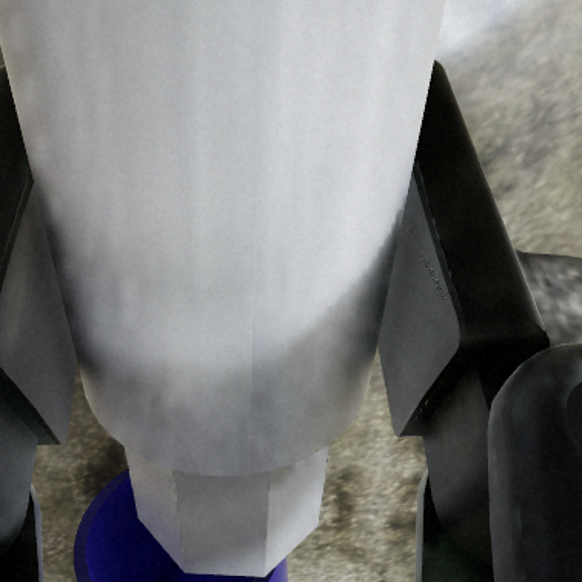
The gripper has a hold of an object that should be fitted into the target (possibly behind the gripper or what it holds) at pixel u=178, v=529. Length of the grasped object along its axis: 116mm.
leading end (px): [228, 489]
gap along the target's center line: 7 mm
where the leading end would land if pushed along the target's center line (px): [232, 518]
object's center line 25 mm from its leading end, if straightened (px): [211, 372]
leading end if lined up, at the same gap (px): [172, 500]
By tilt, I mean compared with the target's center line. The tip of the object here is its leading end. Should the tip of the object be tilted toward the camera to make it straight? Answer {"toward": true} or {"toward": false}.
{"toward": true}
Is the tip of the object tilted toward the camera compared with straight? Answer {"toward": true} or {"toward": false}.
{"toward": false}
